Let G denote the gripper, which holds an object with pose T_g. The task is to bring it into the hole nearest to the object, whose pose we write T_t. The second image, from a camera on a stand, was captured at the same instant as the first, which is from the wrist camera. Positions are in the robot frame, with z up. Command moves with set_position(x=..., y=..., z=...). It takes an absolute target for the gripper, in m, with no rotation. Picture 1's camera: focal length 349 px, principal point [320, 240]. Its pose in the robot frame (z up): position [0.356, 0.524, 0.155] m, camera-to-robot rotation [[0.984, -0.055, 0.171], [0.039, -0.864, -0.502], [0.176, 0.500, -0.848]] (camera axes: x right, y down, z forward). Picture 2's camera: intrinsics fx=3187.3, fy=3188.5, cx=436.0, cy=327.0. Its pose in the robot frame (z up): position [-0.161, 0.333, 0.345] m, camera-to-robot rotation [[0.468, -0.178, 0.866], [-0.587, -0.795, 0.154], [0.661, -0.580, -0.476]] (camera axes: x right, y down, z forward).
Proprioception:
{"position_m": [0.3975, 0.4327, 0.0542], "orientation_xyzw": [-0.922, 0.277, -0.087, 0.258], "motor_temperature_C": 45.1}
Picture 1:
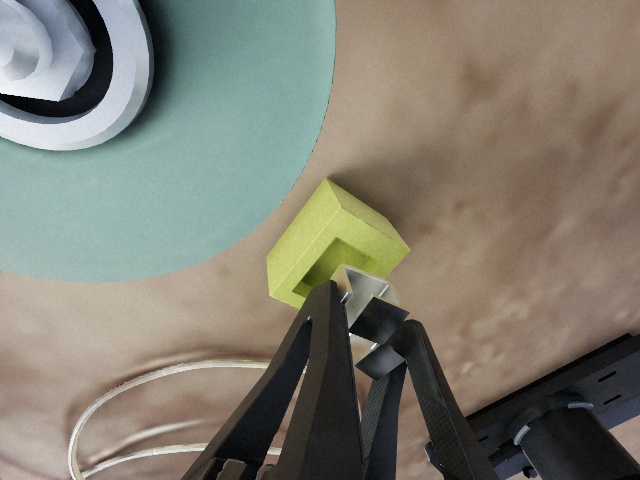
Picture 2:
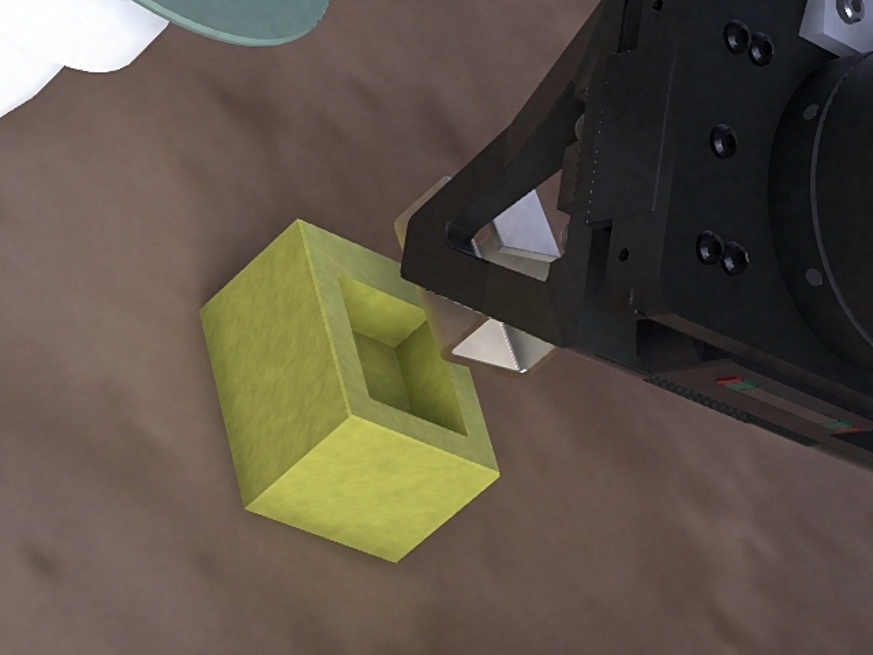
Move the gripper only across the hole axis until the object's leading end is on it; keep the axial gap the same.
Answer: set_position(x=0.3979, y=0.4322, z=0.0542)

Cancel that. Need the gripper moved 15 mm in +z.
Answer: set_position(x=0.3975, y=0.4327, z=0.0692)
